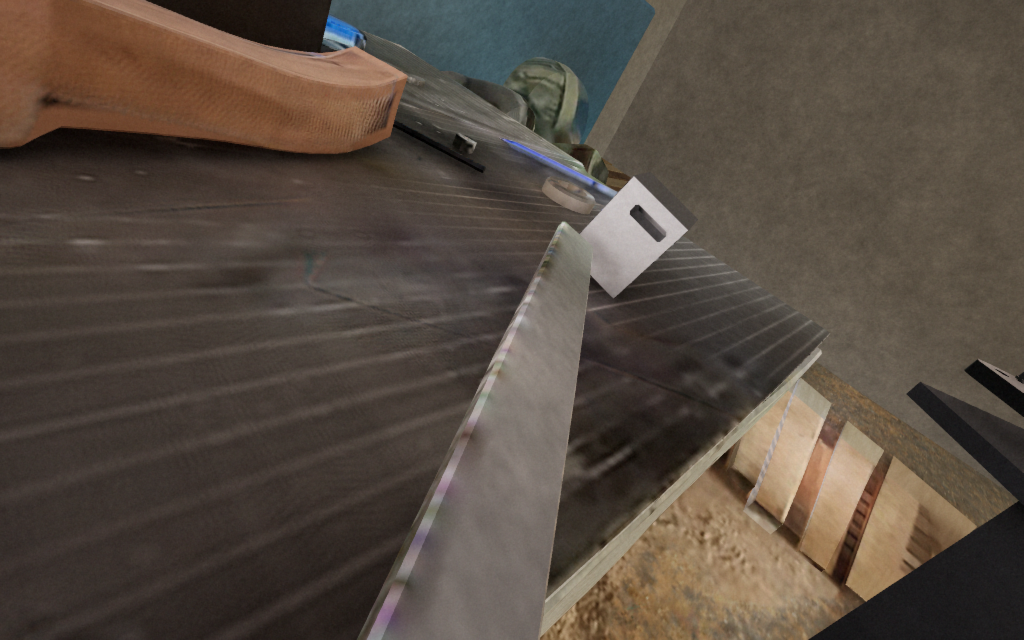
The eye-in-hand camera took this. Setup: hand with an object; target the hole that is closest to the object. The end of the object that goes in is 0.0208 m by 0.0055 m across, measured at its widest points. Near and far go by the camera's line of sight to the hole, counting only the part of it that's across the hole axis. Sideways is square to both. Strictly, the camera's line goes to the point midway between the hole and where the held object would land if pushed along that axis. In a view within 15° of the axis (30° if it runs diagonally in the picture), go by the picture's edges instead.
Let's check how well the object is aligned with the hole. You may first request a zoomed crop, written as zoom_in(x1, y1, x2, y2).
zoom_in(470, 90, 700, 320)
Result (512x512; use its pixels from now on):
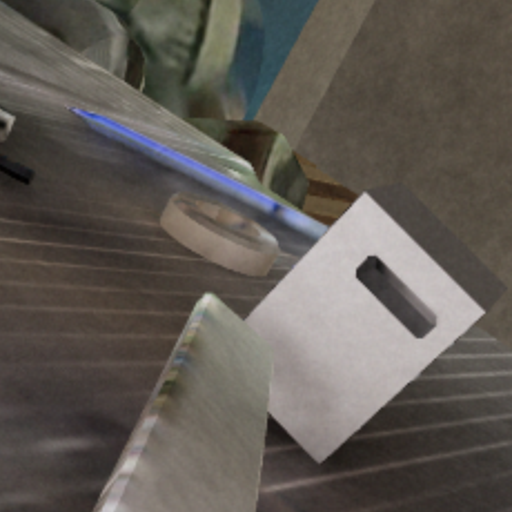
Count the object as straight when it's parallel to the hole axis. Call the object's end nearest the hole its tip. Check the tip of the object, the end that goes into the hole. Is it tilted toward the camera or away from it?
Away from it
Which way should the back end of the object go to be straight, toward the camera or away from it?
Away from the camera, by 10°.
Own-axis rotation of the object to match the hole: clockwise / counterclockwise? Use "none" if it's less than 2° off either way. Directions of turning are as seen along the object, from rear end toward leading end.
none
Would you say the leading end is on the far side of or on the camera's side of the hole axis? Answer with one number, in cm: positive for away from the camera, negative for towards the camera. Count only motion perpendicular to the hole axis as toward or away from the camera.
2.8
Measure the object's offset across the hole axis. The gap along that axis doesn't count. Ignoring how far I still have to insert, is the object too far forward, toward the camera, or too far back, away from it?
It's too far back.
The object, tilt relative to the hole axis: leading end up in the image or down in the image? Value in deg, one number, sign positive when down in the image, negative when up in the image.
-11
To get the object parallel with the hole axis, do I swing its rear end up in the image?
Yes
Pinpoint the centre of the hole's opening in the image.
(396, 296)
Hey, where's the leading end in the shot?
(236, 328)
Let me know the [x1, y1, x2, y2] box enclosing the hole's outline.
[356, 255, 436, 338]
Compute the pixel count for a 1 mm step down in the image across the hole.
4.4
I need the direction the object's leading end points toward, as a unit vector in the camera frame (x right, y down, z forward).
[0.18, -0.39, 0.90]
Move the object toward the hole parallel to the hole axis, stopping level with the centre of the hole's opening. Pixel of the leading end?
(268, 313)
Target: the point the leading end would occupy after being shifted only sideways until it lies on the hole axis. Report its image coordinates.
(374, 311)
